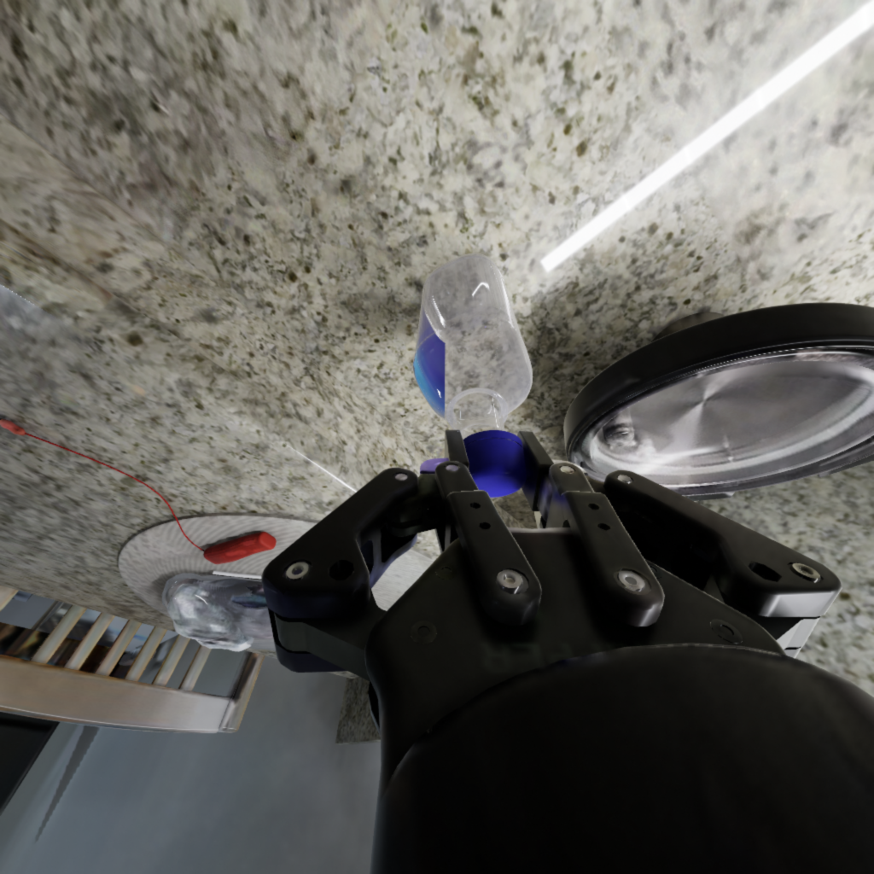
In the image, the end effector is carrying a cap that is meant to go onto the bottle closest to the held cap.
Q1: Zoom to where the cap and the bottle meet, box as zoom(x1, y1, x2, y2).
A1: zoom(420, 400, 550, 530)
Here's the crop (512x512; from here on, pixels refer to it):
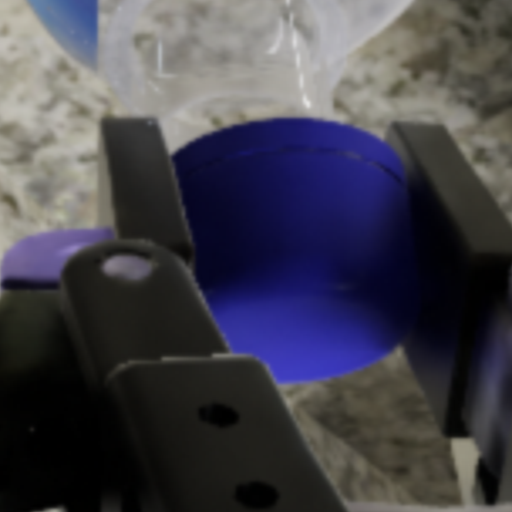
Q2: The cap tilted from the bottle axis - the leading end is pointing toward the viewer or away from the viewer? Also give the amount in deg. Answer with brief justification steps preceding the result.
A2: If it were straight, the cap would be seen about 45° from end-on
It's seen about 59° from end-on
Its tail end leans 59 - 45 = 14° away from the viewer, so its leading end points toward the viewer
Answer: 14° toward
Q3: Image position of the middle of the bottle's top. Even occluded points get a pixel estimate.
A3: (235, 162)
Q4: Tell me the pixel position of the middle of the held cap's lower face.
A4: (275, 187)
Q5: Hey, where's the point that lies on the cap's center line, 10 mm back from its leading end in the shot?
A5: (283, 261)
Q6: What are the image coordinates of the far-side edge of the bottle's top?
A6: (244, 233)
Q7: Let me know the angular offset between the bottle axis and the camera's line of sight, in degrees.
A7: 44
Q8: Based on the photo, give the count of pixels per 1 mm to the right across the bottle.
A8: 8.3
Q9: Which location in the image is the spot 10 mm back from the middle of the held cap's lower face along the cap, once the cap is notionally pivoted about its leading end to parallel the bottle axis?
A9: (283, 249)
